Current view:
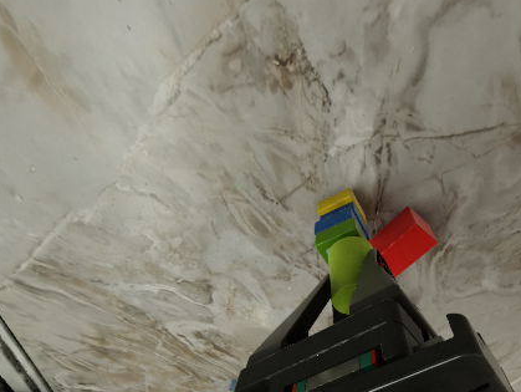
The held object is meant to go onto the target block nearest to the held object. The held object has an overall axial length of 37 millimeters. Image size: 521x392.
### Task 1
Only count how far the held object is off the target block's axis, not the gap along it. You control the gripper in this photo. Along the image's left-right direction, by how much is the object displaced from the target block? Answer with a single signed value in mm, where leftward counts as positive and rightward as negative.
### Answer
-4.1 mm
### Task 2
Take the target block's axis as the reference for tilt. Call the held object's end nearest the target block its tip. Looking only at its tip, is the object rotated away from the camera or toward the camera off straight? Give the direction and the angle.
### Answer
Toward the camera, 6.2°
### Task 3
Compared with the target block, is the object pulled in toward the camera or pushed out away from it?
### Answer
Pulled in
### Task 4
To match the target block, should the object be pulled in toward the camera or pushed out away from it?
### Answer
Pushed out
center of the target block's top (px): [344, 253]
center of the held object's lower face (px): [350, 253]
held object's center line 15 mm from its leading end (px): [353, 270]
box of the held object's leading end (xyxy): [328, 235, 373, 268]
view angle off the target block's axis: 37.0°
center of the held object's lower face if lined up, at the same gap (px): [344, 256]
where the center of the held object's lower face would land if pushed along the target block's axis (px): [350, 250]
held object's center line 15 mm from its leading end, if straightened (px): [352, 268]
